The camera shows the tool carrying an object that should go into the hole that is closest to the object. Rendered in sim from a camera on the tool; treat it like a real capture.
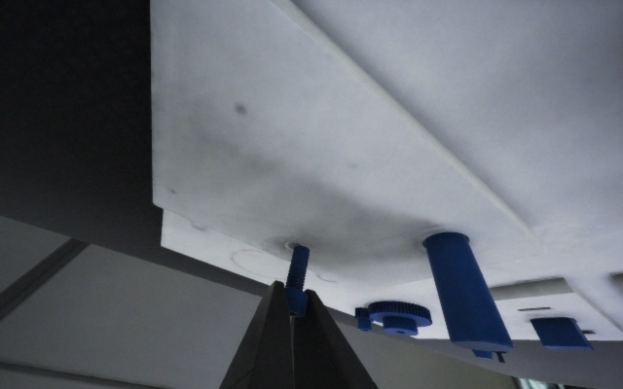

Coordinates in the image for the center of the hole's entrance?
(295, 246)

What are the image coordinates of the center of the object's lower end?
(302, 249)

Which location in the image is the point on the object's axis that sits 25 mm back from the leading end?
(290, 305)

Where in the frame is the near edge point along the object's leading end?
(302, 245)

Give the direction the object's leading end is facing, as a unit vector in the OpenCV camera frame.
[0.15, -0.73, 0.67]

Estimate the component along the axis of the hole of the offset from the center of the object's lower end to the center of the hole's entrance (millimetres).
7.1 mm

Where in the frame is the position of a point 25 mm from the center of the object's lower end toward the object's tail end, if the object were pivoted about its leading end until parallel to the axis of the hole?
(290, 305)

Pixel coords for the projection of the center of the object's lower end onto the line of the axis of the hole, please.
(292, 258)

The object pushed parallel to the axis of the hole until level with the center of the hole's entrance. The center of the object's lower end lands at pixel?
(304, 237)

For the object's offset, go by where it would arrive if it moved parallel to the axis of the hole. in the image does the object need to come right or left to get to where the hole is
left

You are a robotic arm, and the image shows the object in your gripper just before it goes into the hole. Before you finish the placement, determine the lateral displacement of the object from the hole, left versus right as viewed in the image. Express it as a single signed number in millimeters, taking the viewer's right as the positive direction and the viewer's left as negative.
+3.9 mm

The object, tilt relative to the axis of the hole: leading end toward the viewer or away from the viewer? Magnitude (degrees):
0°

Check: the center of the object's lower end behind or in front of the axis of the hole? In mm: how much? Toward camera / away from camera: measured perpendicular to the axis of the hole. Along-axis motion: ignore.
In front, 13.0 mm
